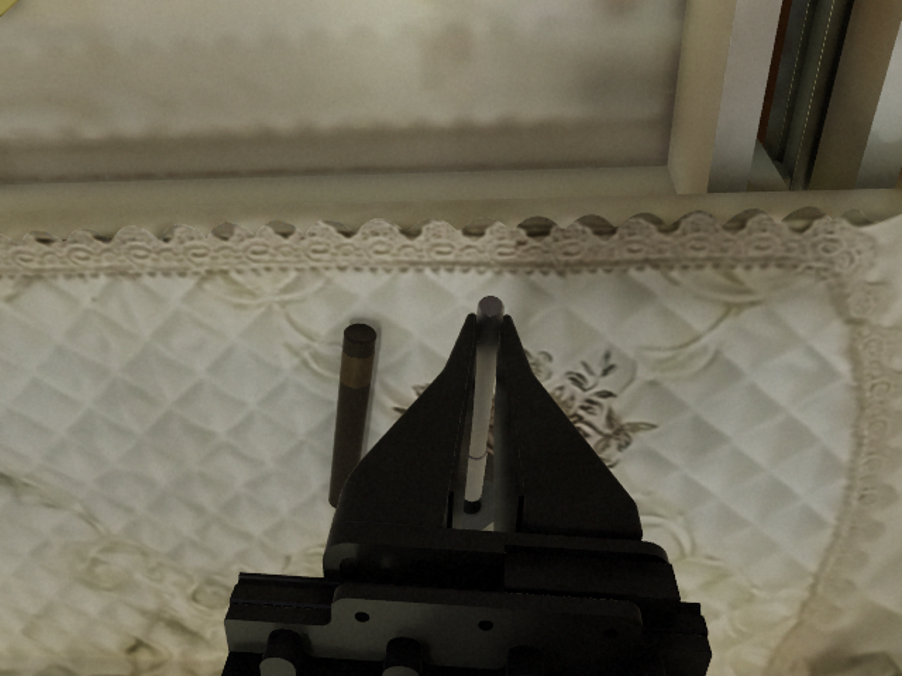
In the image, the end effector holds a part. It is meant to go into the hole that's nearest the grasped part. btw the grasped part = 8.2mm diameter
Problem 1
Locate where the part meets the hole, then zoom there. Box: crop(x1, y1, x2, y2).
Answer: crop(400, 450, 550, 600)
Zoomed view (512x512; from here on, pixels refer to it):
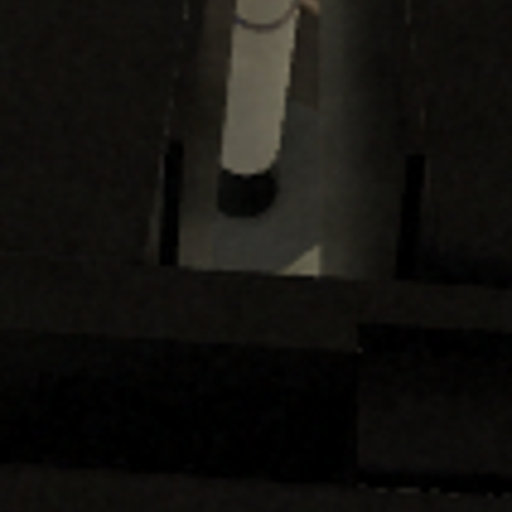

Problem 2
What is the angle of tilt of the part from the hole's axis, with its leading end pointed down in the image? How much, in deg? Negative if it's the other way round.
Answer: 6

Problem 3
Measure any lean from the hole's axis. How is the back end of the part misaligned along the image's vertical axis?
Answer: Tilted up

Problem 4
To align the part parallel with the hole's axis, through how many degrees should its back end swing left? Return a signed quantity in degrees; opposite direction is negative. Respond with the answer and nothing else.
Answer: 1

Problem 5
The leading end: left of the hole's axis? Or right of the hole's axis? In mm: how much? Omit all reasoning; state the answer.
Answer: Right, 0.2 mm

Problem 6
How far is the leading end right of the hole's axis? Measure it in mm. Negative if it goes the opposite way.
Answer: 0.2
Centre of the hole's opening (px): (241, 179)
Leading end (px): (245, 142)

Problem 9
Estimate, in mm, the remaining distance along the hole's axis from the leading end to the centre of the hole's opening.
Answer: Hard to tell when looking along the axis: roughly 0 to 34 mm. A side view would help.
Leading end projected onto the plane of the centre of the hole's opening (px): (243, 177)
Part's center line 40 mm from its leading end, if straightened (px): (250, 65)
